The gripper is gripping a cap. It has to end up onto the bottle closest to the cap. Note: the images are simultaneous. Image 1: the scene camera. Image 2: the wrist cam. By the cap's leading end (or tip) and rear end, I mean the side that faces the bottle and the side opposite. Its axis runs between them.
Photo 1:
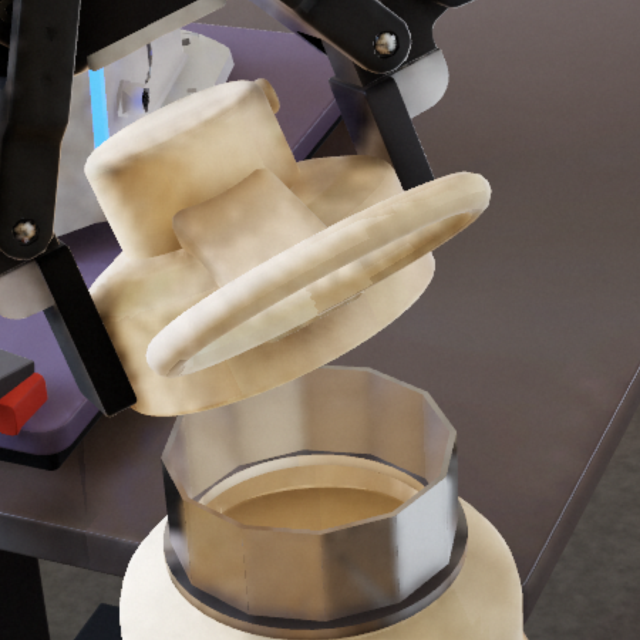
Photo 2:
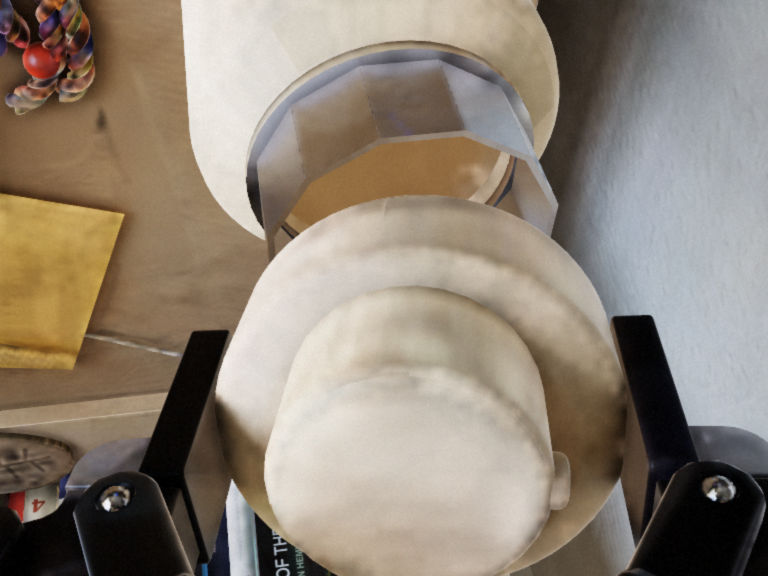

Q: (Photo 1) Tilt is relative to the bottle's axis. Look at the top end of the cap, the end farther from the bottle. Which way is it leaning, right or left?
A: Left
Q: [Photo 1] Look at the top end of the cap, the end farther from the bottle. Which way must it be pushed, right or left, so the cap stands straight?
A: Right
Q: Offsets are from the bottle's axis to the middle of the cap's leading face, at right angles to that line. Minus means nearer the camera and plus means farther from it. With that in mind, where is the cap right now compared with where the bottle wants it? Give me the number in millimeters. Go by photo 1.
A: -1.4 mm
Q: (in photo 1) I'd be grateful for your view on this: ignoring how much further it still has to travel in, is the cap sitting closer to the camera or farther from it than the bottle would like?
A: closer
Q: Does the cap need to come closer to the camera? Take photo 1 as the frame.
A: No.
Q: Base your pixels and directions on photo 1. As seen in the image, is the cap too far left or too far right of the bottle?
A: Too far left
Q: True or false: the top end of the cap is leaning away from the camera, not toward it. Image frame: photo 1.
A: True
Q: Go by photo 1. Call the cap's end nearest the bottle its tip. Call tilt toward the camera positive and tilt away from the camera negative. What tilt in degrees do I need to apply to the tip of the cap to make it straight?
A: -15°
